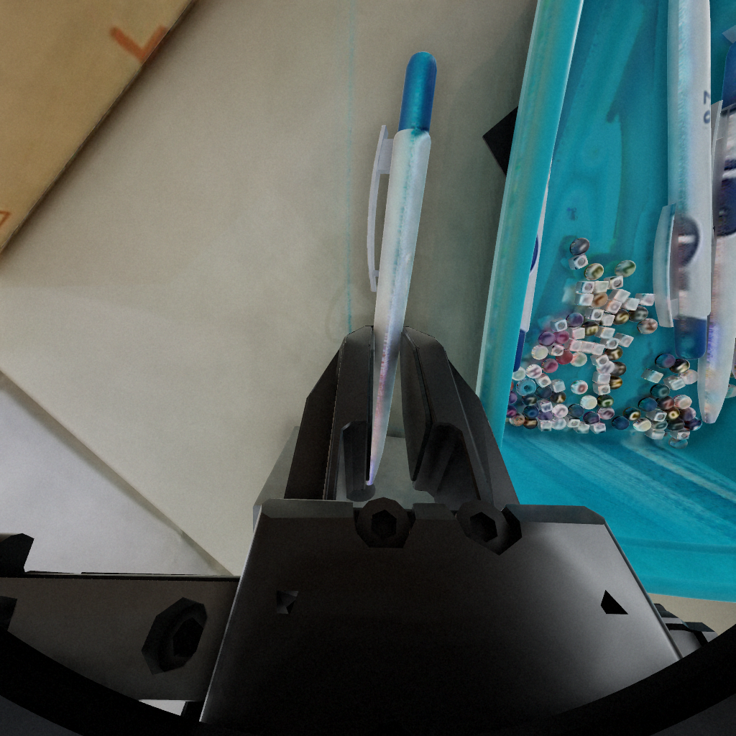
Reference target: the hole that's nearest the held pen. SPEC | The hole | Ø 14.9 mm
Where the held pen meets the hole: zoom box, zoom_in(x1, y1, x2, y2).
zoom_in(310, 420, 430, 540)
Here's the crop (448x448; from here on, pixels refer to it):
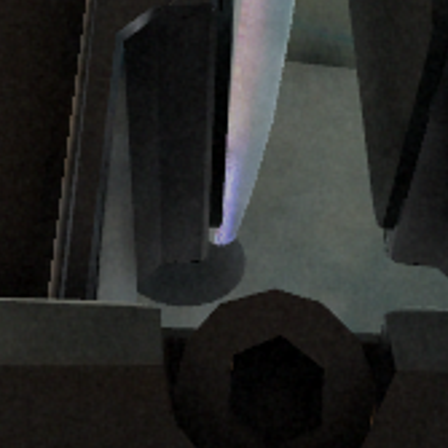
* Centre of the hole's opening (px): (179,255)
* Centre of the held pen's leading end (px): (218,237)
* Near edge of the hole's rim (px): (171,305)
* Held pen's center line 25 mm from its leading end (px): (243,45)
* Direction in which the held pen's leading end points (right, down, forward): [-0.10, 0.95, 0.30]
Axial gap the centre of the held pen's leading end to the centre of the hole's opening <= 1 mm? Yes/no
Yes
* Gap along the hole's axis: 0.000 m
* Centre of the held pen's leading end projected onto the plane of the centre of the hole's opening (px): (218,237)
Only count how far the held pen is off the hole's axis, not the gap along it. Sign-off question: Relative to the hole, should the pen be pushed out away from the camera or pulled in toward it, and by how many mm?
In toward the camera, 4 mm
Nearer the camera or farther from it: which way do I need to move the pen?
Nearer the camera.
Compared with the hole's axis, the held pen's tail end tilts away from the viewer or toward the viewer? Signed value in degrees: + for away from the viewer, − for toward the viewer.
0.3
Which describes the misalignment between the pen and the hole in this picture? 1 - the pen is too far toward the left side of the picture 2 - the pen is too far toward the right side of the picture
2
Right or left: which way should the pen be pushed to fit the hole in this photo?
It should be pushed to the left.
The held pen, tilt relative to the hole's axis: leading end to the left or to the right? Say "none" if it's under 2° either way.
none
